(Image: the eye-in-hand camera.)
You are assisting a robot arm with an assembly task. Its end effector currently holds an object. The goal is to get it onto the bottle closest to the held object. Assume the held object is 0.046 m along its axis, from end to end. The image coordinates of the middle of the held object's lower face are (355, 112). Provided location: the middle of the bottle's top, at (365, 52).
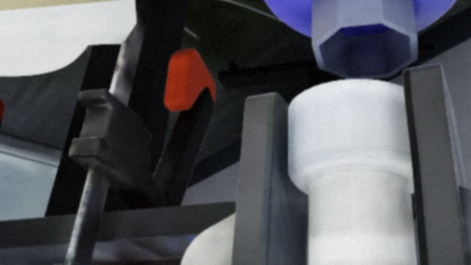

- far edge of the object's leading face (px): (357, 140)
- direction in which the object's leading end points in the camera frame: [0.03, -0.84, 0.54]
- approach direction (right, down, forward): [0.03, -0.82, 0.57]
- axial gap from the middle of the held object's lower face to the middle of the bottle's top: 11 mm
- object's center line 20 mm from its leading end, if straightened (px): (359, 204)
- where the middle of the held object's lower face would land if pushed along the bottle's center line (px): (353, 67)
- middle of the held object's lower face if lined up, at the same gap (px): (368, 97)
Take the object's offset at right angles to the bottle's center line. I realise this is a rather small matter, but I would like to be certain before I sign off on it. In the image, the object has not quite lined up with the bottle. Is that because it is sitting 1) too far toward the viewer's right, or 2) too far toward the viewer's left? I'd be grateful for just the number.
2
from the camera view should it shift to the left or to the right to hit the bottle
to the right
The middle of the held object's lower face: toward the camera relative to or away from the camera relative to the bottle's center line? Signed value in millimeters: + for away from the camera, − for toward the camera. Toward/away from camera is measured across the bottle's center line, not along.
6
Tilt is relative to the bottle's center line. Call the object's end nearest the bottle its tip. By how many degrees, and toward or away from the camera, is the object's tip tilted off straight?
2 degrees, toward the camera.
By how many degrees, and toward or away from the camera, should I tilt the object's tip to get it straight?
2 degrees, away from the camera.
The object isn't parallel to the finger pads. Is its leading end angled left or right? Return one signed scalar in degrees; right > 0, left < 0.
0
